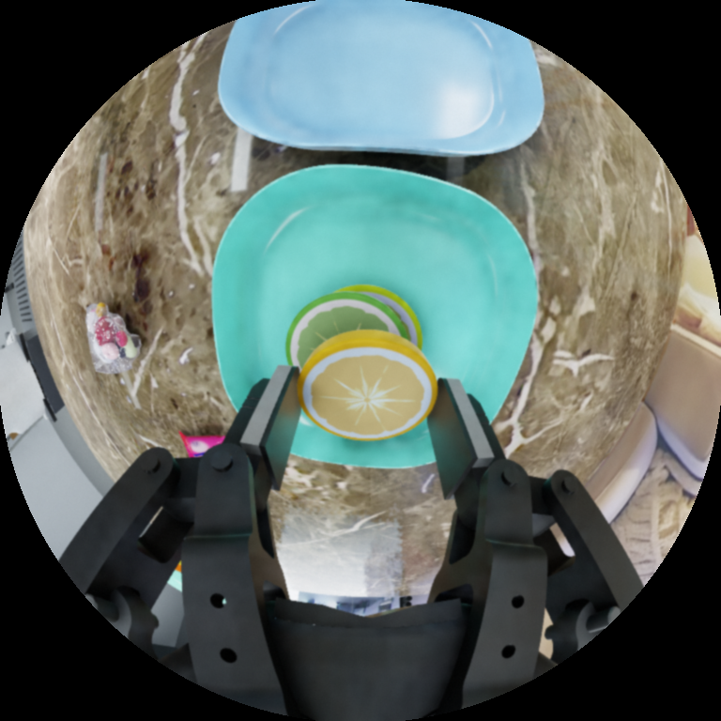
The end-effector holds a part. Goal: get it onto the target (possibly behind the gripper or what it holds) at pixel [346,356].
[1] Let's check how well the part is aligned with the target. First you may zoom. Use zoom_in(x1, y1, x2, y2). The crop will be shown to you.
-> zoom_in(220, 240, 520, 540)
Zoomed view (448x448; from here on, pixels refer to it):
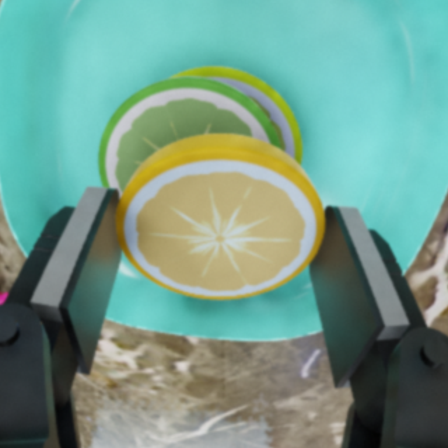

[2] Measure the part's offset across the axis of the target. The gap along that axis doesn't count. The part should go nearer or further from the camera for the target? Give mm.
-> Nearer, 6.8 mm.

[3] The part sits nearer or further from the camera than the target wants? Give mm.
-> Further, 6.8 mm.
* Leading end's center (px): (220, 216)
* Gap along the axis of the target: 9.2 mm

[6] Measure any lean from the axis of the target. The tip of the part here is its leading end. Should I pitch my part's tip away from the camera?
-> Yes.

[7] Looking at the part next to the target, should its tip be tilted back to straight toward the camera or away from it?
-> Its tip should be tilted back away from the camera.
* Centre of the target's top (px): (188, 173)
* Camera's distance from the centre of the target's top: 9.9 cm

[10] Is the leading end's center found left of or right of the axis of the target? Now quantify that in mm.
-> 8.9 mm right

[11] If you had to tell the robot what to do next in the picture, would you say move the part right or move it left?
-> I'd say move it left.

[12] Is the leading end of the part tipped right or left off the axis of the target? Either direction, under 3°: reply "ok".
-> ok
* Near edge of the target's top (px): (194, 78)
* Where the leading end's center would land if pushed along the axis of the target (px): (220, 197)
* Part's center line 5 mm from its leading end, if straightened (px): (220, 227)
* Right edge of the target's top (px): (283, 180)
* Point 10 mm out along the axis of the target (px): (185, 191)
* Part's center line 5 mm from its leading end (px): (220, 230)
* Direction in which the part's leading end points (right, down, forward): [0.02, -0.60, 0.80]
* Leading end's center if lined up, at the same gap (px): (186, 189)
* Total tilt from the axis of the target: 10°
